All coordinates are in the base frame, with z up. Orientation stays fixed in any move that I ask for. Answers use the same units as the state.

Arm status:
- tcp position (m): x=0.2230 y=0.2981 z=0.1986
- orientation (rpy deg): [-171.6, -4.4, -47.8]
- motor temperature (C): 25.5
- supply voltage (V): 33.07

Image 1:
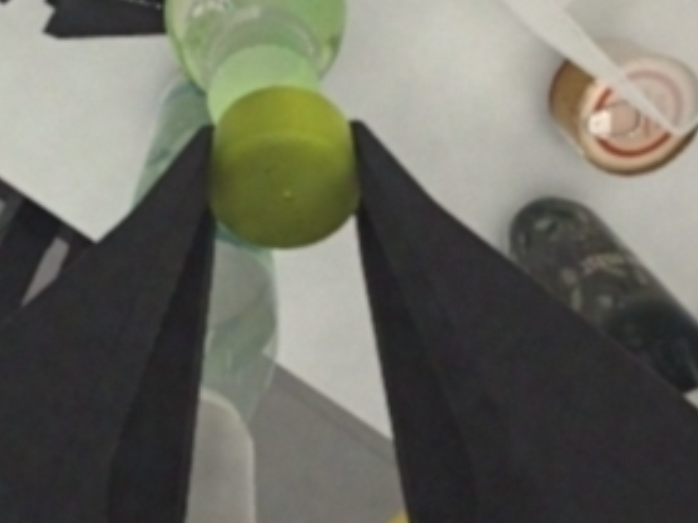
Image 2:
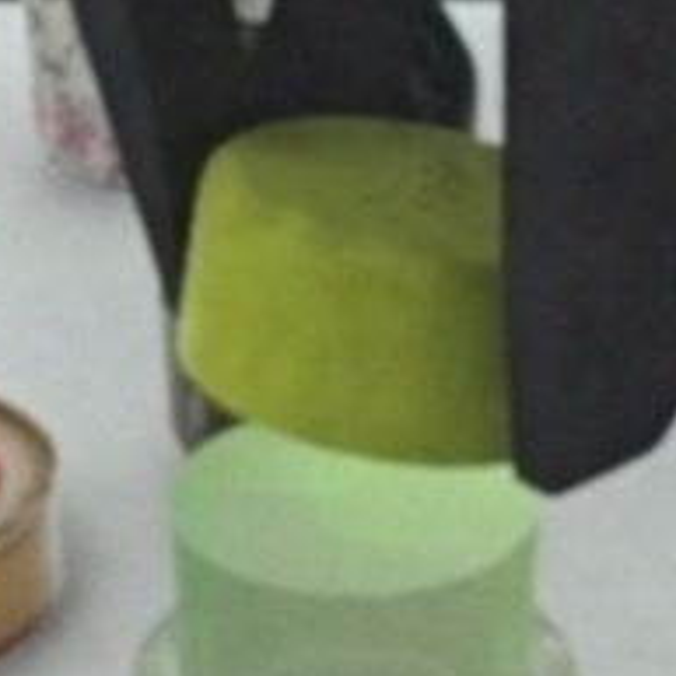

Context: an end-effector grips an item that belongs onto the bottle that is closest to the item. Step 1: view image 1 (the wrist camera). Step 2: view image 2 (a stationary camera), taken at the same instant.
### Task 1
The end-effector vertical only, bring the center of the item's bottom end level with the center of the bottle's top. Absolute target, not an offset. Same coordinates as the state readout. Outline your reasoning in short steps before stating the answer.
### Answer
Now at x=0.2230 y=0.2981 z=0.1986
Move by x=0.0000 y=0.0000 z=-0.0056
x: 0.2230 + 0.0000 = 0.2230
y: 0.2981 + 0.0000 = 0.2981
z: 0.1986 - 0.0056 = 0.1930
=> x=0.2230 y=0.2981 z=0.1930
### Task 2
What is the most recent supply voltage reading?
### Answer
33.07 V
